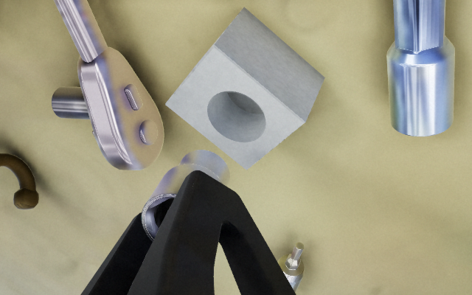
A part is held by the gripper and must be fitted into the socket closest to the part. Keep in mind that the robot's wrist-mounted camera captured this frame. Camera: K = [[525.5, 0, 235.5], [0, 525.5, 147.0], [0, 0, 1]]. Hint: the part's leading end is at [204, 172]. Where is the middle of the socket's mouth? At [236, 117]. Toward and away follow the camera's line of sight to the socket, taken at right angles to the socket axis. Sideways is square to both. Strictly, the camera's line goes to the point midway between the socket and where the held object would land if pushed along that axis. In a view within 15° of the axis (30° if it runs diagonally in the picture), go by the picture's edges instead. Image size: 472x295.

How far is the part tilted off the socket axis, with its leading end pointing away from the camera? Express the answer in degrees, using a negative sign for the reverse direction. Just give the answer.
+15
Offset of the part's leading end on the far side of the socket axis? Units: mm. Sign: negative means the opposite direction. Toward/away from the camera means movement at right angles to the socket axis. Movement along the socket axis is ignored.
+5.8
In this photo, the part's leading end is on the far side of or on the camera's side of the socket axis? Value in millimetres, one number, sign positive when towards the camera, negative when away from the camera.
-5.8
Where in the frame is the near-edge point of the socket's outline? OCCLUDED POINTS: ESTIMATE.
[248, 96]
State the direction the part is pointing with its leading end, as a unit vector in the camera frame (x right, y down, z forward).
[0.22, -0.46, 0.86]
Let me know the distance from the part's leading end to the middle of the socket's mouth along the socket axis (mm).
19.1 mm
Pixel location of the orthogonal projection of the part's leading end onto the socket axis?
[210, 159]
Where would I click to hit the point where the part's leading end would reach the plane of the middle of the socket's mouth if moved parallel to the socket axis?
[229, 130]
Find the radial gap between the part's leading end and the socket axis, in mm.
5.8 mm
